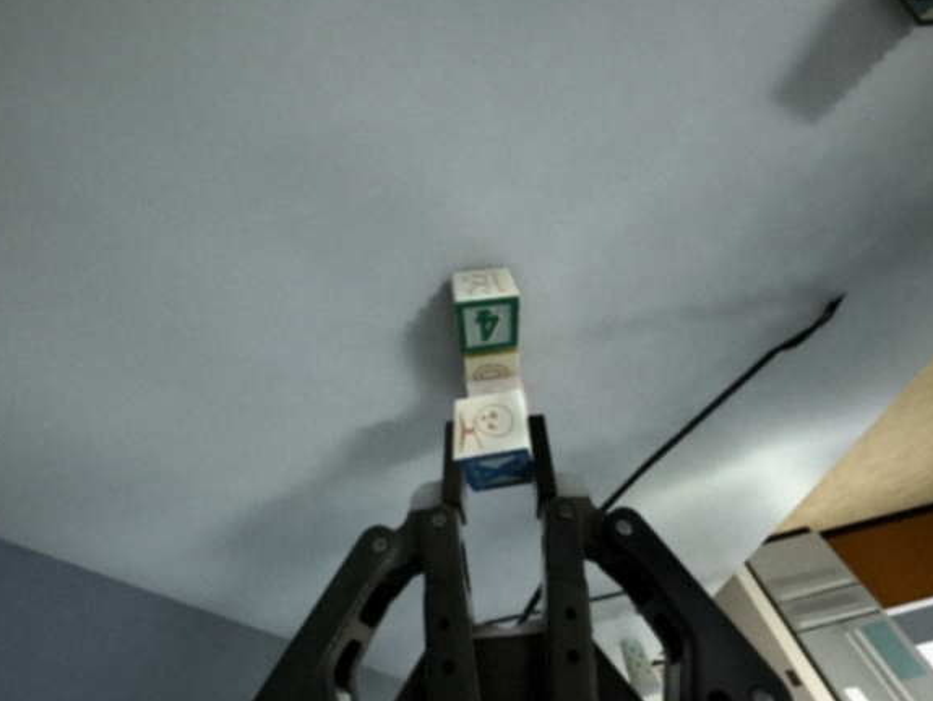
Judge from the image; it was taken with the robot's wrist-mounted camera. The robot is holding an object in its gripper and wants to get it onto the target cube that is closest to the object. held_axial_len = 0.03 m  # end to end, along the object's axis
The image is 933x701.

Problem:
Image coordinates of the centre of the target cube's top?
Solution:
(491,366)

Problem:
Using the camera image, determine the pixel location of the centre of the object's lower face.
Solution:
(494,413)

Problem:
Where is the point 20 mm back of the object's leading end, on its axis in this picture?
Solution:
(496,450)

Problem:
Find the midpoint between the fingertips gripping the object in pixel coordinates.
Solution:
(495,430)

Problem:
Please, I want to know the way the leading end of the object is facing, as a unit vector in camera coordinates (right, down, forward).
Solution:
[-0.06, -0.73, 0.68]

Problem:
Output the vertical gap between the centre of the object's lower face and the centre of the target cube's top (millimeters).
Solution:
32.6 mm

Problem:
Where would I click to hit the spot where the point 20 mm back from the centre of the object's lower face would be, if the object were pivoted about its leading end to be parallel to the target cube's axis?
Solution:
(502,447)

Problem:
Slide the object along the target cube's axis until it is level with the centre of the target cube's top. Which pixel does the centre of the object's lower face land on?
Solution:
(484,368)

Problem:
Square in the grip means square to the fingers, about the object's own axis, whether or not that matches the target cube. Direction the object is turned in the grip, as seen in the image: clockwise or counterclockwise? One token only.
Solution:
counterclockwise

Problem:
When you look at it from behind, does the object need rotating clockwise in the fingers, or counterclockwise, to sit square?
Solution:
clockwise

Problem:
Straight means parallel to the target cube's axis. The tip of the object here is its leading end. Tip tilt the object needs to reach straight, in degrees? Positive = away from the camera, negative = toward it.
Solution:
+3.7°

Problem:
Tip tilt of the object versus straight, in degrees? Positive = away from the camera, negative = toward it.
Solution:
-3.7°

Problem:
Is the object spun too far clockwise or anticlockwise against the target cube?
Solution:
anticlockwise

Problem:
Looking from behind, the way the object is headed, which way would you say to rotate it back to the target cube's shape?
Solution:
Clockwise.

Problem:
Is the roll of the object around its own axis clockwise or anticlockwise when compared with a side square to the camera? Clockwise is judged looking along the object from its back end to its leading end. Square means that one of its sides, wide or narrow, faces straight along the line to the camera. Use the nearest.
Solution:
anticlockwise

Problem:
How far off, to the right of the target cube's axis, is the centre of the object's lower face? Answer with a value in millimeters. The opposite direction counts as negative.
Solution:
-4.0

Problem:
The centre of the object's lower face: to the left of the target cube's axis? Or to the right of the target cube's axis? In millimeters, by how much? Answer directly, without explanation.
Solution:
left, 4.0 mm

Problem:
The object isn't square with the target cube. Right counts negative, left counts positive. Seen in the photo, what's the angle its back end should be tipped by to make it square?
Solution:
-7.5°
